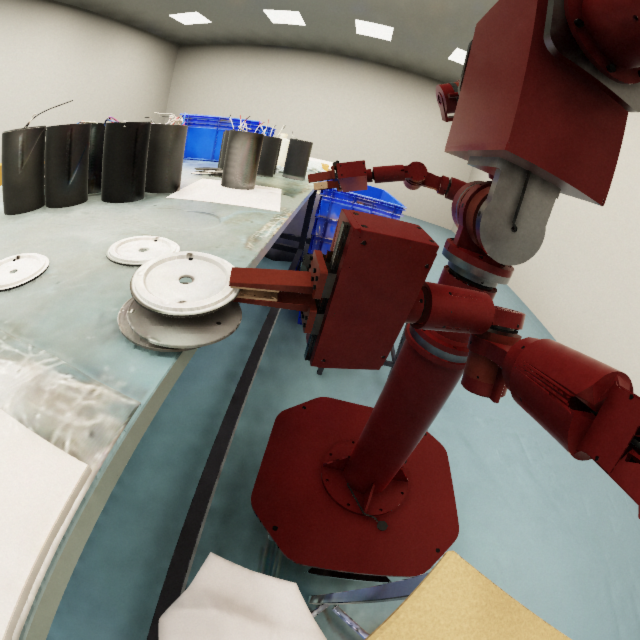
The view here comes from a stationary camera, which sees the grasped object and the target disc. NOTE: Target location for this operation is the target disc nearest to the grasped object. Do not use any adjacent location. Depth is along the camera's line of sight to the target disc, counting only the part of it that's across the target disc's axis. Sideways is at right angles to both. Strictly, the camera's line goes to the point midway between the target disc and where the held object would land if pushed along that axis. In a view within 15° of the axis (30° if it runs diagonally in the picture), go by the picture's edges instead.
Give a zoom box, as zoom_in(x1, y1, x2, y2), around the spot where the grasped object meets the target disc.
zoom_in(110, 220, 300, 410)
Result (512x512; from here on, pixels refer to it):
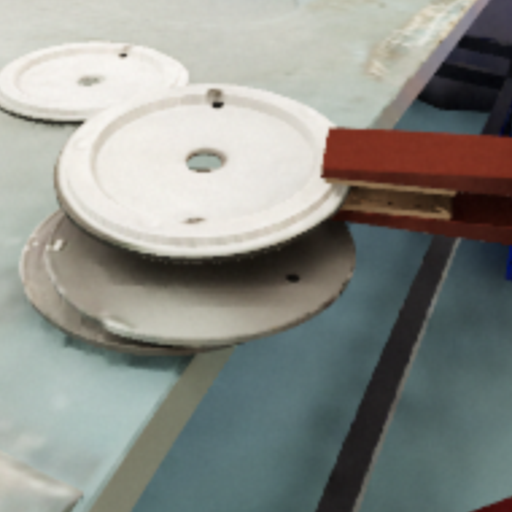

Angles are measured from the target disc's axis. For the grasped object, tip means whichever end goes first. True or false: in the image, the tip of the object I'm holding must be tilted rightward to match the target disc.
False

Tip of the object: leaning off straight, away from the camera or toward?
Away

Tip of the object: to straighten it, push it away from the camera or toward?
Toward

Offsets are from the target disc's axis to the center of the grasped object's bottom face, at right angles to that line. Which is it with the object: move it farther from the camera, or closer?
Move it closer to the camera, 19 mm.

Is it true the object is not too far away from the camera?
No

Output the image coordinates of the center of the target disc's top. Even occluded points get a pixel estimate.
[200, 239]

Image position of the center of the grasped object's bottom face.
[204, 165]

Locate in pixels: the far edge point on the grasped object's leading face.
[205, 91]

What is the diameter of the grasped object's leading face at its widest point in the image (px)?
300 px

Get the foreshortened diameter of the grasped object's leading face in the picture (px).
172 px

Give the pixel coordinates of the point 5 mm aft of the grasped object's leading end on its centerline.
[203, 151]

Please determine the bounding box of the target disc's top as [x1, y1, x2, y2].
[45, 167, 356, 337]

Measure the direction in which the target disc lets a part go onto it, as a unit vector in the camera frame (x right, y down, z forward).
[-0.22, 0.84, 0.50]

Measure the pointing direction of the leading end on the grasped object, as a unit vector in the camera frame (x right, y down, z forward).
[-0.23, 0.76, 0.60]

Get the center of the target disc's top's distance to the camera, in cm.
25.7 cm

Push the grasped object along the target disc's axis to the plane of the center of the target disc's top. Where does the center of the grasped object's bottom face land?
[203, 207]

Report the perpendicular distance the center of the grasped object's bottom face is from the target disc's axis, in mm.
19 mm
